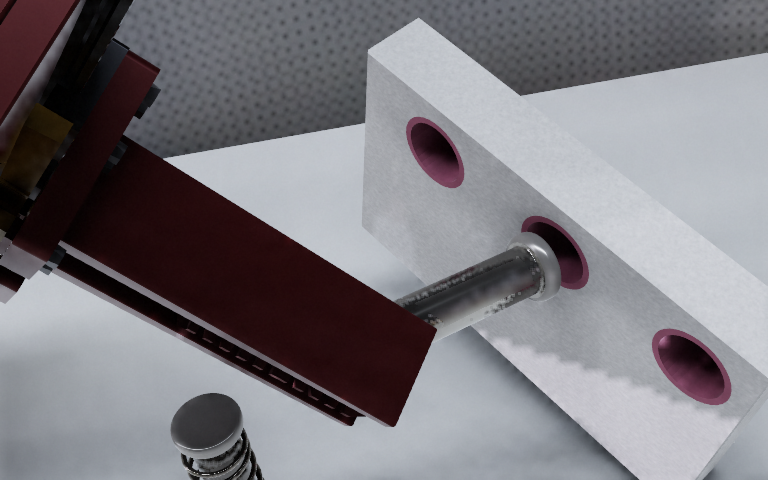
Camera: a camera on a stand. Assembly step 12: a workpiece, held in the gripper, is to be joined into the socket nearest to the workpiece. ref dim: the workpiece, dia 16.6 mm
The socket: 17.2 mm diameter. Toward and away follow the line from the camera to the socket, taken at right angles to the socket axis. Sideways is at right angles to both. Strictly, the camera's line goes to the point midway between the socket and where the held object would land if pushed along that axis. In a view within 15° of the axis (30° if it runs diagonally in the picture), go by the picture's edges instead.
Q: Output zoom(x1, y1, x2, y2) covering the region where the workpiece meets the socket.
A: zoom(330, 180, 580, 430)
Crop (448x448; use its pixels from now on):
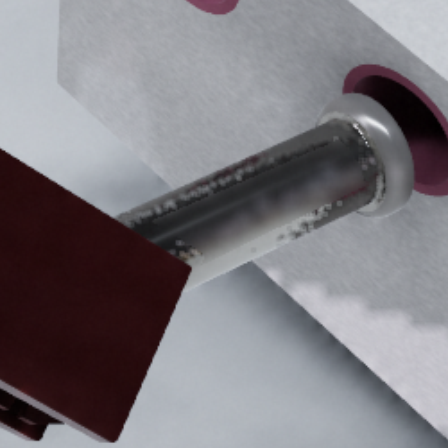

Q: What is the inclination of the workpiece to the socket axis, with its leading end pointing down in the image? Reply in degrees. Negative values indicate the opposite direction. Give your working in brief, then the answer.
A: Leading end at (374, 151)
30 mm back along its center line: (187, 236)
If it were straight, that would be at (210, 286)
The difference has a component of 52.6 px up in the image
At about 8.2 px/mm, that's 52.6 / 8.2 = 6.4 mm
Its tail end leans asin(6.4 / 30) = 12° that way, so its leading end points down in the image
Answer: +12

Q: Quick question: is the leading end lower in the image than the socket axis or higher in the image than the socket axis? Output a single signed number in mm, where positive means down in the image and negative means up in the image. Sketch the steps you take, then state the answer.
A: Leading end at (374, 151), socket at (401, 130)
Gap along the axis ≈ 5.0 mm
Pushed straight in, it lands at (399, 129)
Its miss has a component of 2.2 px up in the image
Scale that way ≈ 7.72 px/mm
Offset = 2.2 / 7.72 = 0.3 mm
Answer: -0.3

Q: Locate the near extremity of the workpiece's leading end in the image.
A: (403, 127)

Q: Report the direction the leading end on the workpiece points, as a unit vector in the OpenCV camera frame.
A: [0.83, -0.34, 0.45]
